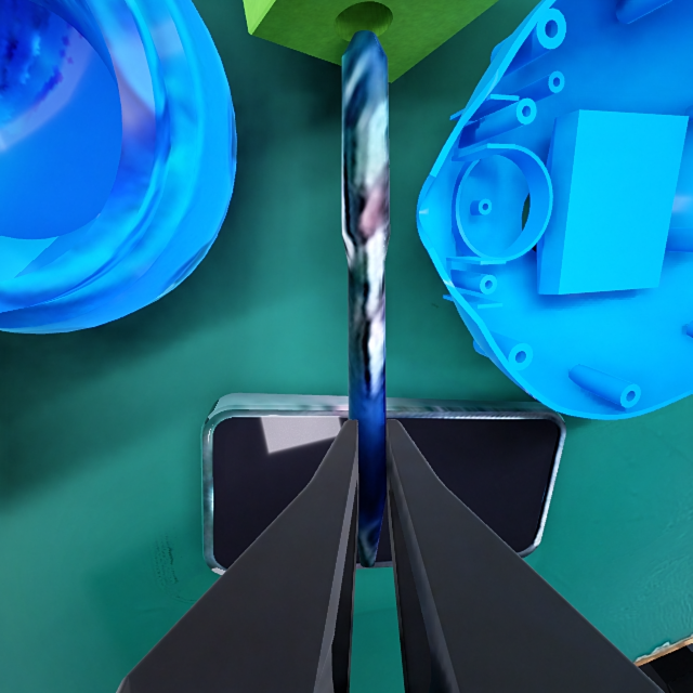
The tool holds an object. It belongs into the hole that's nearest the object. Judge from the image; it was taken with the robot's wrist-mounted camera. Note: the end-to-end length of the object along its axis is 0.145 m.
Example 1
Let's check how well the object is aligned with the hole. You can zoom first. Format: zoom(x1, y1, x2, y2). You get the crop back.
zoom(150, 0, 460, 310)
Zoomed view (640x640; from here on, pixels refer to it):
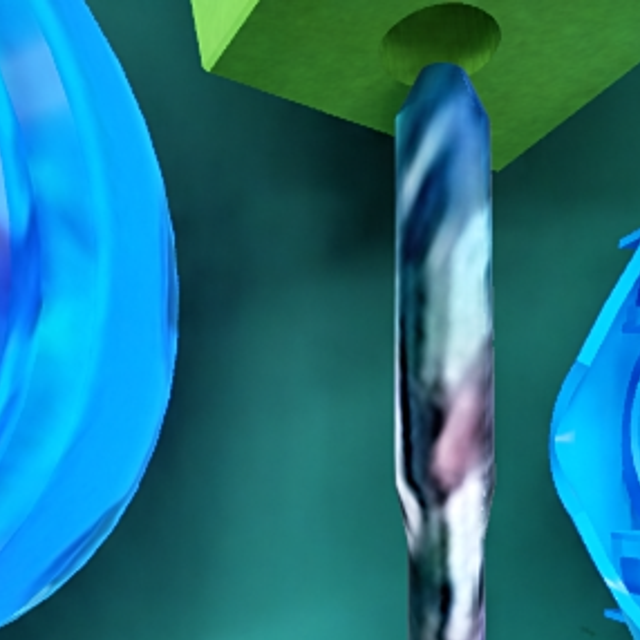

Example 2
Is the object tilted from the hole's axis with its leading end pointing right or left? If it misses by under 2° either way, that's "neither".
right

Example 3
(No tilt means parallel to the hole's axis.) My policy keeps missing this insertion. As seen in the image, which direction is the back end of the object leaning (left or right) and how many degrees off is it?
Left, 9 degrees

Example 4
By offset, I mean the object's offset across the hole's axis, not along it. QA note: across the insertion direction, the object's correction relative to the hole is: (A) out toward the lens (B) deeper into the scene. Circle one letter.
A

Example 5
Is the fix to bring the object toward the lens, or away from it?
Toward the lens, 1.9 mm.

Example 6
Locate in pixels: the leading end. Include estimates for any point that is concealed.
(442, 74)

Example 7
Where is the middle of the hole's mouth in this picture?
(439, 47)

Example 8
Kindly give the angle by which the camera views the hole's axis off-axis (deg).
56

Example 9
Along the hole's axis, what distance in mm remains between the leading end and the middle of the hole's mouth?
1.9 mm

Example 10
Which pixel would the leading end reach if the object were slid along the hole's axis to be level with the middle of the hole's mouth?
(440, 58)
